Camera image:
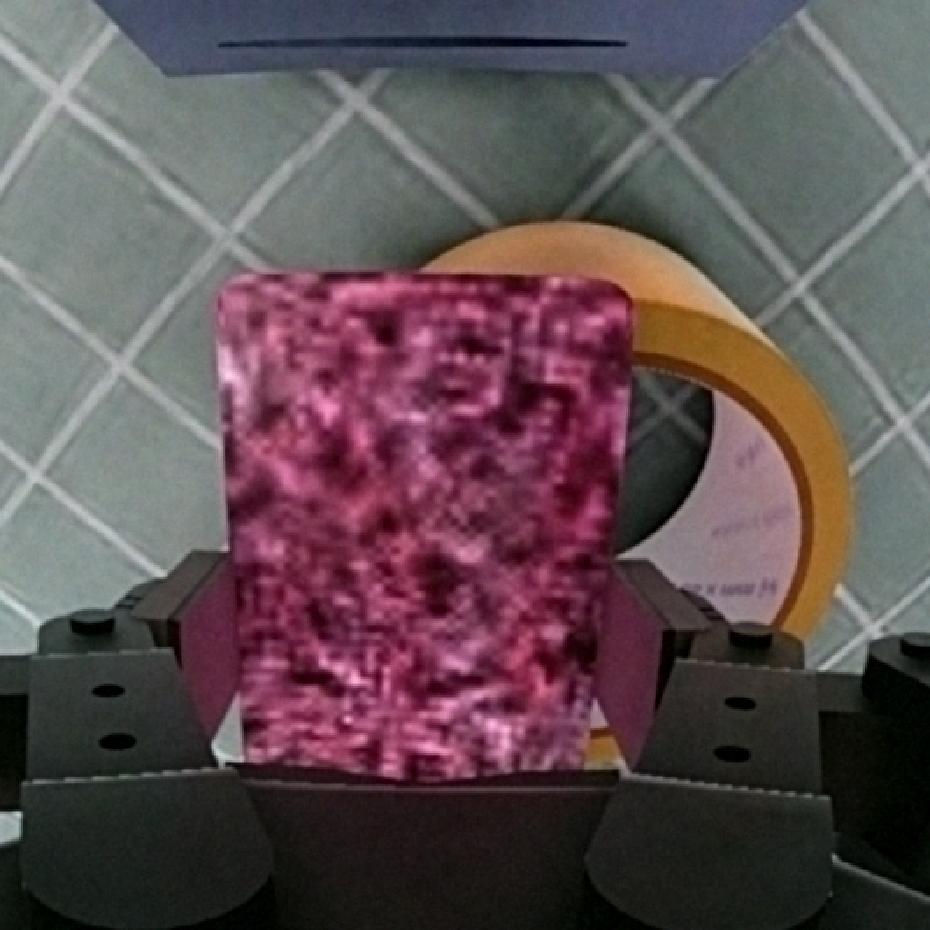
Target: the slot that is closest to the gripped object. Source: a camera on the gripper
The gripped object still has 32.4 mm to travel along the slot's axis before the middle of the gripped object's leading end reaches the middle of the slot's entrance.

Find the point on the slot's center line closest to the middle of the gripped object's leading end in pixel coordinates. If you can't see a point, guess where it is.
[426, 275]
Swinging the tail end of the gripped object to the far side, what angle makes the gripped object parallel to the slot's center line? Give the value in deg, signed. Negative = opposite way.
-13
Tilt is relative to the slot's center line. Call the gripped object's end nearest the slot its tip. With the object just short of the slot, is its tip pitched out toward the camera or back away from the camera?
Out toward the camera
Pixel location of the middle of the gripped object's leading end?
[426, 273]
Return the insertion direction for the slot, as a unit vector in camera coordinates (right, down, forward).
[0.00, -1.00, -0.07]
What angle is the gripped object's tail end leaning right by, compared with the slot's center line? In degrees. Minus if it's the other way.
-1
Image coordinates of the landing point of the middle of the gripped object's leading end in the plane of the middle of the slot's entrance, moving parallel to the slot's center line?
[424, 36]
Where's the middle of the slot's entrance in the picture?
[423, 42]
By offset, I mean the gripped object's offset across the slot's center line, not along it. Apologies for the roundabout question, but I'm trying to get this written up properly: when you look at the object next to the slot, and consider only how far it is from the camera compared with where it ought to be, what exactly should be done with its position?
Move it farther from the camera
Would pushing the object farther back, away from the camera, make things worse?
No
